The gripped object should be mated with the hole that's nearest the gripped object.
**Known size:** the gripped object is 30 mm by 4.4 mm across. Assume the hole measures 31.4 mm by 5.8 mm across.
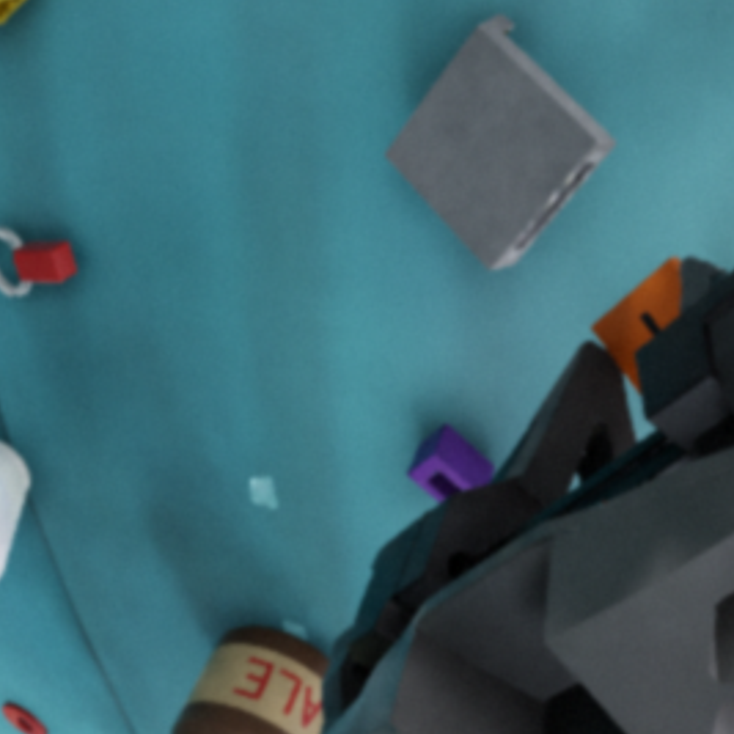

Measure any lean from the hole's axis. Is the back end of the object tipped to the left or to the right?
left
